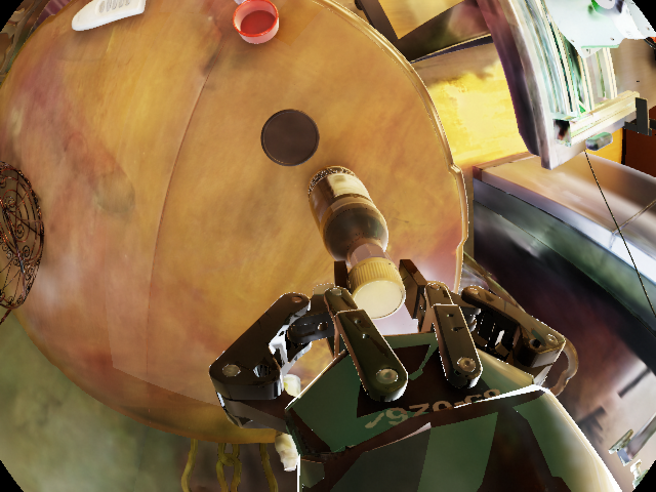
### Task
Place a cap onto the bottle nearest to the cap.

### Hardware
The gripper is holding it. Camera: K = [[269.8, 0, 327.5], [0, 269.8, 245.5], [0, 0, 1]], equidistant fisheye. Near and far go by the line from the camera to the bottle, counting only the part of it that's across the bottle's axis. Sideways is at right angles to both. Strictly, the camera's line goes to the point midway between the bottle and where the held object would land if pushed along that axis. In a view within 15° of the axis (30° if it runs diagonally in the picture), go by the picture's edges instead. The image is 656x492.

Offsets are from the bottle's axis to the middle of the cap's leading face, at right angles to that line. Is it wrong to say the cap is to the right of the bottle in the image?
Yes
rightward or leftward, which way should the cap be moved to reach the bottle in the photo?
rightward
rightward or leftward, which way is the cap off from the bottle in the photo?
leftward
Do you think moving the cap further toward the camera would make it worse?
Yes
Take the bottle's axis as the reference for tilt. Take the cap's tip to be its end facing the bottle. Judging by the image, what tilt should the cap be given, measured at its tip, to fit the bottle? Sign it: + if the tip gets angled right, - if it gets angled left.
-7°
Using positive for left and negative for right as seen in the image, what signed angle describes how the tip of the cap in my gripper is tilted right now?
-7°
